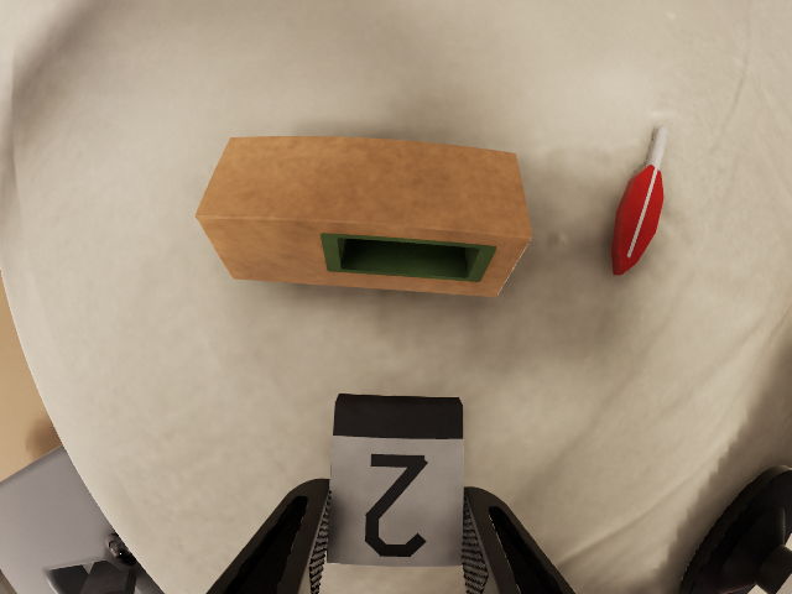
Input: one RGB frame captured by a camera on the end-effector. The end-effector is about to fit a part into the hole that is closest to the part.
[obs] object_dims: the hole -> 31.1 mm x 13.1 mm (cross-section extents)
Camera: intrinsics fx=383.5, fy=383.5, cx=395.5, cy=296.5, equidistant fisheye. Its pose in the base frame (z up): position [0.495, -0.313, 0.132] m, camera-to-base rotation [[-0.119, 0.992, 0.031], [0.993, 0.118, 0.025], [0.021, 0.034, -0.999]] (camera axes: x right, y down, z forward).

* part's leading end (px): (398, 398)
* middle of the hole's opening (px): (406, 259)
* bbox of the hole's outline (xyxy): [336, 237, 480, 278]
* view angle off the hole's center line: 57°
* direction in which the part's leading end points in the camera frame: [0.03, -0.89, 0.46]
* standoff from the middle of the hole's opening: 30.5 mm
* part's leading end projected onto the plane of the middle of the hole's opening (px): (404, 274)
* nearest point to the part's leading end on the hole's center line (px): (400, 391)
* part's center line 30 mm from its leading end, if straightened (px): (391, 539)
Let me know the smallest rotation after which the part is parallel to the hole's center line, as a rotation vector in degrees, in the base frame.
[1, 0, -1]
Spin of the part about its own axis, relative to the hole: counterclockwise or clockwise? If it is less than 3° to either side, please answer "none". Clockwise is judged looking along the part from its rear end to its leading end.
none
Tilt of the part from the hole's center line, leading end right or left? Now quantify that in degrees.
left, 1°
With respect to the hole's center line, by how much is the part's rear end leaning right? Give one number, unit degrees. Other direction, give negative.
1
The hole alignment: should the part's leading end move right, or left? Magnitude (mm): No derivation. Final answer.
right, 0.3 mm
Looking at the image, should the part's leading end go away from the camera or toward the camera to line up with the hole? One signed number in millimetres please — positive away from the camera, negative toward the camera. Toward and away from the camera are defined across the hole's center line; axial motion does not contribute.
-6.8
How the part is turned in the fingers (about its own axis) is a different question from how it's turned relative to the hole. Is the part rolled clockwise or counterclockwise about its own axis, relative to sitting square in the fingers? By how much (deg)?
counterclockwise, 1°
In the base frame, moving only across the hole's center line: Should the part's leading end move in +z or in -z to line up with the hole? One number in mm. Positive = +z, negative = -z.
5.9
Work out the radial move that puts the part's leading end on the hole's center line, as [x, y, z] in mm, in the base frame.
[-3.3, -0.2, 5.9]
